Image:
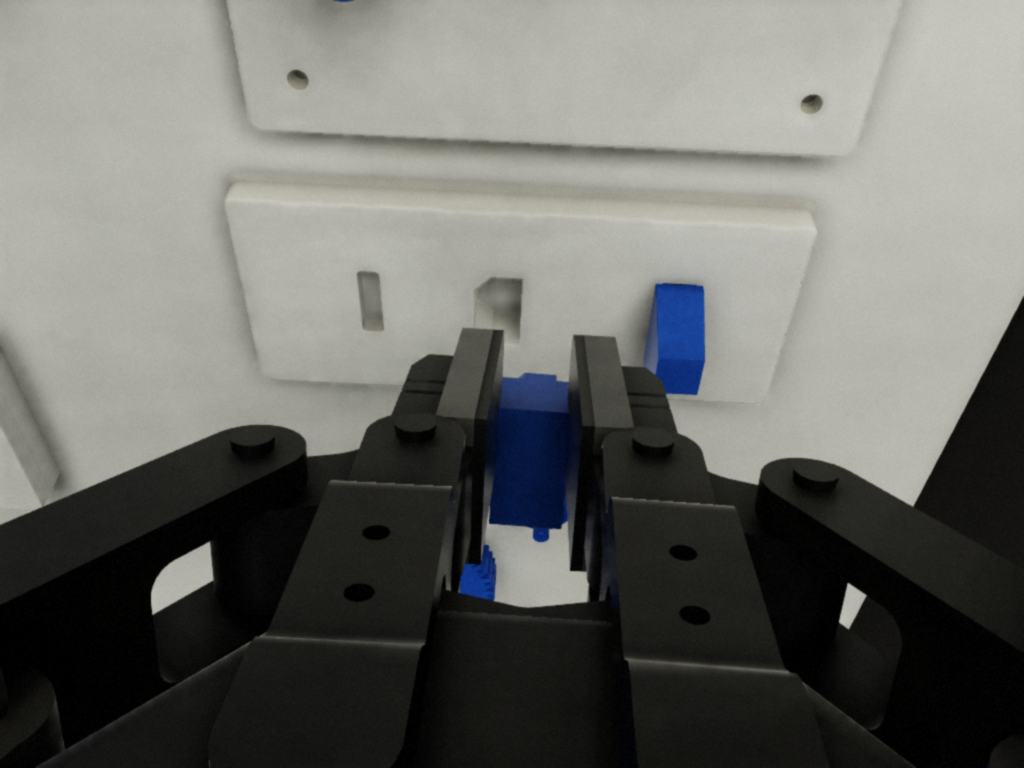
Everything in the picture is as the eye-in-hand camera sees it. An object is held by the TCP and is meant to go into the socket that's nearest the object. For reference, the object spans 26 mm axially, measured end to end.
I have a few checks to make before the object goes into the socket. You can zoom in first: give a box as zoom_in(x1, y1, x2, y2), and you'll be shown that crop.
zoom_in(290, 200, 740, 650)
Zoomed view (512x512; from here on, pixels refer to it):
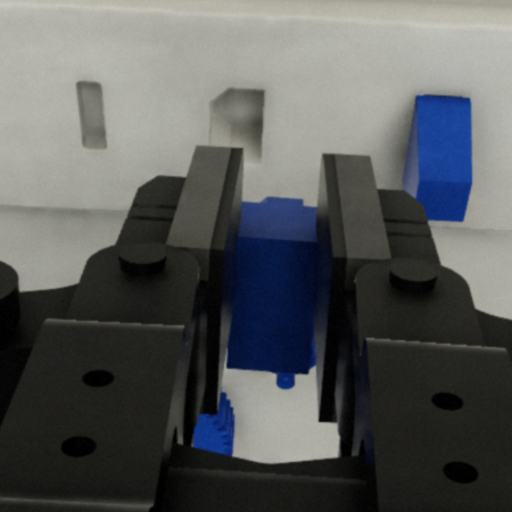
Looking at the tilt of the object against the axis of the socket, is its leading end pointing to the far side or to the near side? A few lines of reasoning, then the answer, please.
If it were straight, the object would be seen about 47° from end-on
It's seen about 21° from end-on
Its rear end leans 47 - 21 = 26° to the near side, so its leading end points to the far side
So: far side
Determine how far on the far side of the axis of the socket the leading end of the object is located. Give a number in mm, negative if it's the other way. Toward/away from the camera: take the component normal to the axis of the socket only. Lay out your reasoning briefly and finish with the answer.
Leading end at x=275, y=244, socket at x=235, y=127
Gap along the axis ≈ 29.9 mm
Pushed straight in, it lands at x=280, y=128
Its miss has a component of 2.6 px to the near side
Scale that way ≈ 4.06 px/mm
Offset = 2.6 / 4.06 = 0.6 mm
So: -0.6
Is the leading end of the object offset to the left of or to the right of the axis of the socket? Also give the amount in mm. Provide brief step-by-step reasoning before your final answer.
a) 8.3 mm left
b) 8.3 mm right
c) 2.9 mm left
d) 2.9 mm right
Leading end at x=275, y=244, socket at x=235, y=127
Gap along the axis ≈ 29.9 mm
Pushed straight in, it lands at x=280, y=128
Its miss has a component of 44.2 px right
Scale that way ≈ 5.33 px/mm
Offset = 44.2 / 5.33 = 8.3 mm
So: b
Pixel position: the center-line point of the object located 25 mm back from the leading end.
x=272, y=304
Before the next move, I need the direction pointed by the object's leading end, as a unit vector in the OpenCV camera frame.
[0.04, -0.32, 0.95]
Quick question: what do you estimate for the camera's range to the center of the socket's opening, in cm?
20.5 cm
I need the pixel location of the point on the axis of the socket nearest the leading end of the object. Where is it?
x=225, y=243
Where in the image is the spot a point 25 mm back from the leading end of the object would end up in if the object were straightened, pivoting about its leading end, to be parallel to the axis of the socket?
x=270, y=364
